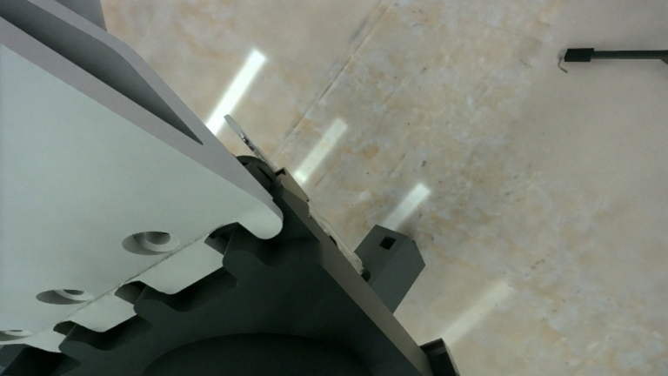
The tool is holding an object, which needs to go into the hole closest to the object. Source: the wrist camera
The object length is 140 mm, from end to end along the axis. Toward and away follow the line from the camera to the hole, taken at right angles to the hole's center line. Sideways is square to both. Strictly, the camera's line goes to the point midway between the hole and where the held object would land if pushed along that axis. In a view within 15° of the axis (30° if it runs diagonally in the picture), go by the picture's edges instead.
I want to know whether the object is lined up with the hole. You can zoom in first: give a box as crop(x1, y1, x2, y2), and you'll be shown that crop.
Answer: crop(300, 220, 400, 320)
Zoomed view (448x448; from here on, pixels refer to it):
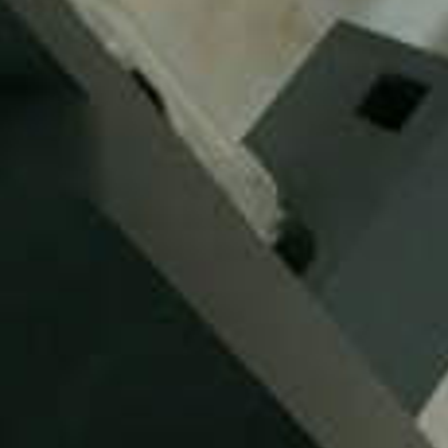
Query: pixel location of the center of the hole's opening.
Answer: (274, 254)
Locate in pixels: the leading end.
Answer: (255, 227)
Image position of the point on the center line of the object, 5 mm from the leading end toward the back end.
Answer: (241, 211)
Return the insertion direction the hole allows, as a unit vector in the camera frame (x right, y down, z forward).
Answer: [0.50, 0.71, 0.50]
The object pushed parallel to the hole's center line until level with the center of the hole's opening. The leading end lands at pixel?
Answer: (281, 258)
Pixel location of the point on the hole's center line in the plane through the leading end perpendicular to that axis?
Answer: (248, 224)
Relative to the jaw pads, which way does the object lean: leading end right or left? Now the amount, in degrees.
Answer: Can't tell exactly from this view: somewhere between 19.0° left and 9.0° right. I'd look again from closer, or from another side.
